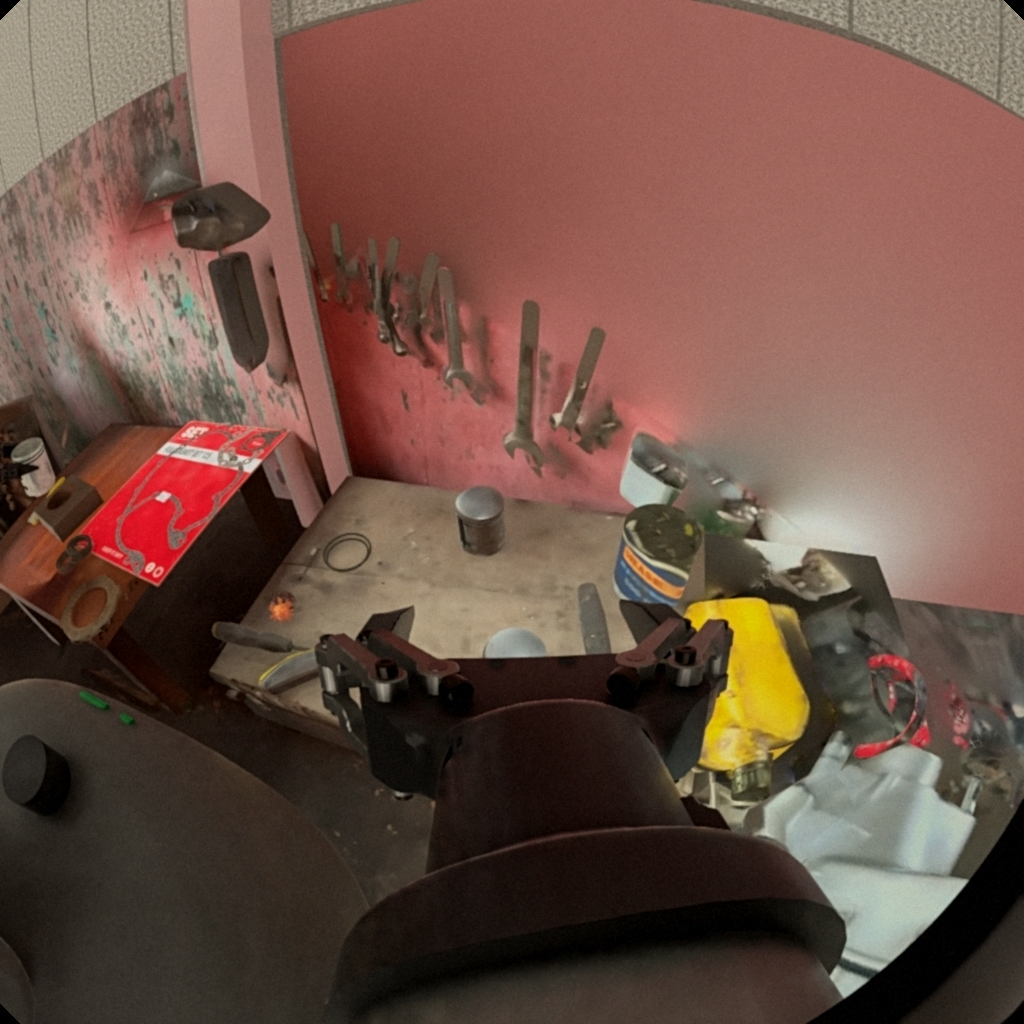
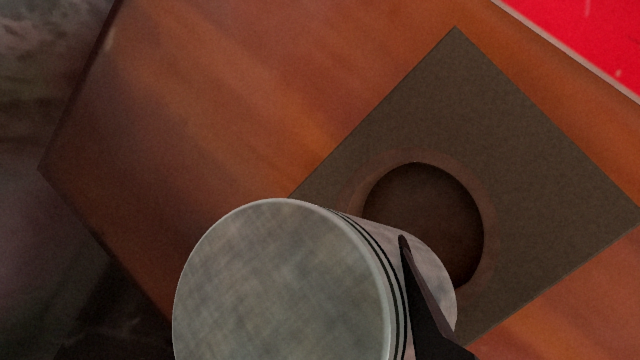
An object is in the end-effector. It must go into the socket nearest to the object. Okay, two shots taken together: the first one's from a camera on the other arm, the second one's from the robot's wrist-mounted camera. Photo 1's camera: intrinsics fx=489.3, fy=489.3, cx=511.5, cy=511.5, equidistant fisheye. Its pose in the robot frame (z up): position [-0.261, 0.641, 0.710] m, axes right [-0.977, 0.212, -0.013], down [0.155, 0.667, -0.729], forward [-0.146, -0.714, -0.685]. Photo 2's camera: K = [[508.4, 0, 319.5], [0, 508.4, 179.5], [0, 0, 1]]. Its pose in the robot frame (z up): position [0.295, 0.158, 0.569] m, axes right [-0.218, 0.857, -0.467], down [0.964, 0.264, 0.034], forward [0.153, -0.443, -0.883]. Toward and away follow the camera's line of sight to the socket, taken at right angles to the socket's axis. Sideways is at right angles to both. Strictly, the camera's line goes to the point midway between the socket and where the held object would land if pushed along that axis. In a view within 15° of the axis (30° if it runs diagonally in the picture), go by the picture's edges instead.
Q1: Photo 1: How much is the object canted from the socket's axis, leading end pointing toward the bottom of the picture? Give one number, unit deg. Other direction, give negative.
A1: +9
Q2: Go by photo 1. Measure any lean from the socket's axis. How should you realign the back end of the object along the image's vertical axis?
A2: Tilt it down
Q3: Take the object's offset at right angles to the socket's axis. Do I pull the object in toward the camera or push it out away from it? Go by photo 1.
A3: Pull it in toward the camera, 14.0 mm.
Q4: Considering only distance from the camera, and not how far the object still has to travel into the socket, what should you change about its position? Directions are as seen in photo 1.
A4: Move it closer to the camera
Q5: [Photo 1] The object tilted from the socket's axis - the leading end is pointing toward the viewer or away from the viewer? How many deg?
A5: 8° away
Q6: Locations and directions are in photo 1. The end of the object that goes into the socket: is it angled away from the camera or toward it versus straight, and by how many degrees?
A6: Away from the camera, 8°
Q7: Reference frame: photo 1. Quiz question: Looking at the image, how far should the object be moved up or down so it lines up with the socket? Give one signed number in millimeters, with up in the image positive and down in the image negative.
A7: +16.5 mm
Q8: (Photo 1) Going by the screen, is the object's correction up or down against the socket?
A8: The correction is up on the screen.
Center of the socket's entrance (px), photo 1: (60, 497)
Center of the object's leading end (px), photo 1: (41, 485)
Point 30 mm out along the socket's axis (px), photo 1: (50, 482)
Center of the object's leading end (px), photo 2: (373, 307)
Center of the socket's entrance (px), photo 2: (409, 233)
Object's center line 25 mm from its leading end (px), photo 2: (345, 311)
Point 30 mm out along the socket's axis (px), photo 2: (382, 244)
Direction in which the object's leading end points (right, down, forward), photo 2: [0.43, 0.17, 0.89]
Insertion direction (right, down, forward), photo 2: [0.47, -0.03, 0.88]
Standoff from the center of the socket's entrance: 32.1 mm
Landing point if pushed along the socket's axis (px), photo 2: (404, 286)
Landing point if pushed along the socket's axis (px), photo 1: (50, 501)
